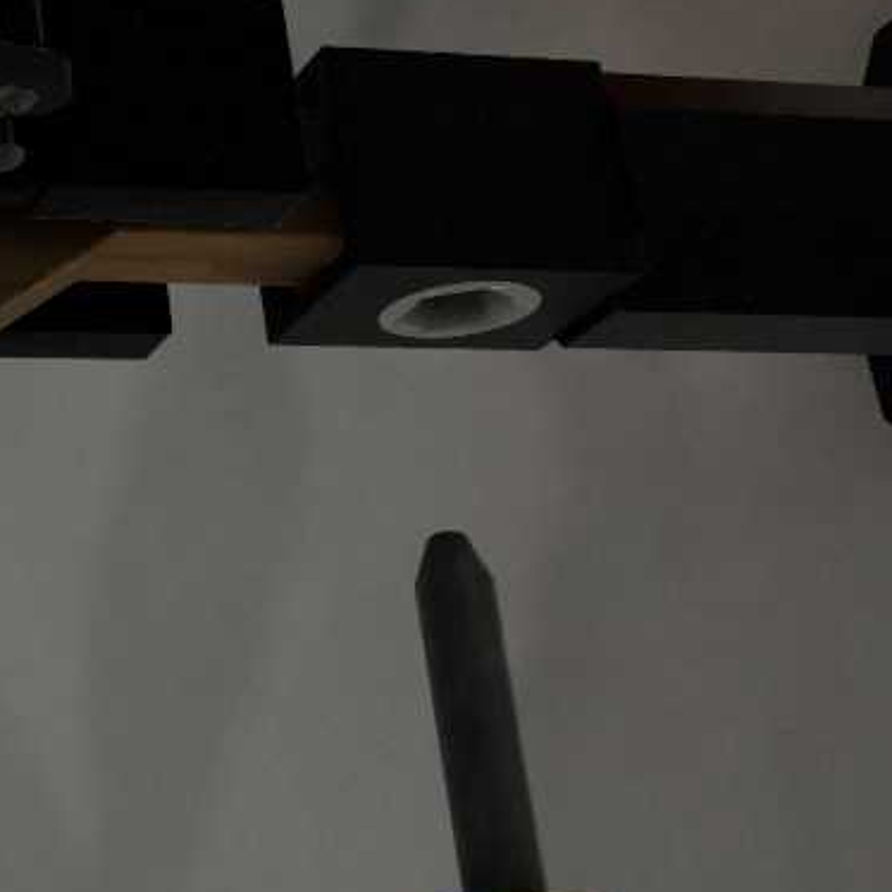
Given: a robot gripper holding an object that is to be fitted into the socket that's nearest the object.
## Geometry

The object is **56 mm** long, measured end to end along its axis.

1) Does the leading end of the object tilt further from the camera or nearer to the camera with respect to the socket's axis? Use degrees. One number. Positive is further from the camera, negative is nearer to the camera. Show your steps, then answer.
Leading end at (446, 534)
20 mm back along its center line: (489, 792)
If it were straight, that would be at (491, 792)
The difference has a component of 0.3 px nearer to the camera
At about 1.91 px/mm, that's 0.3 / 1.91 = 0.2 mm
Its rear end leans asin(0.2 / 20) = 1° that way, so its leading end points further from the camera
Final answer: 1
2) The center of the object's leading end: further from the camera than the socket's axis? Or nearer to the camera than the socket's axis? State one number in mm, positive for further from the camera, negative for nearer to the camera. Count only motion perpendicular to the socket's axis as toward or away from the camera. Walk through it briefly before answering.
Leading end at (446, 534), socket at (459, 310)
Gap along the axis ≈ 19.6 mm
Pushed straight in, it lands at (405, 306)
Its miss has a component of 11.5 px nearer to the camera
Scale that way ≈ 3.75 px/mm
Offset = 11.5 / 3.75 = 3.1 mm
Final answer: -3.1
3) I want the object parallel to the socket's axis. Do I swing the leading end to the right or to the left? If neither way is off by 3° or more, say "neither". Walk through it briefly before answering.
Leading end at (446, 534)
20 mm back along its center line: (489, 792)
If it were straight, that would be at (491, 792)
The difference has a component of 2.6 px to the left
At about 13.1 px/mm, that's 2.6 / 13.1 = 0.2 mm
Its rear end leans asin(0.2 / 20) = 1° that way, so its leading end points to the right
Final answer: neither
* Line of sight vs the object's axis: 76°
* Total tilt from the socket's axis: 1°
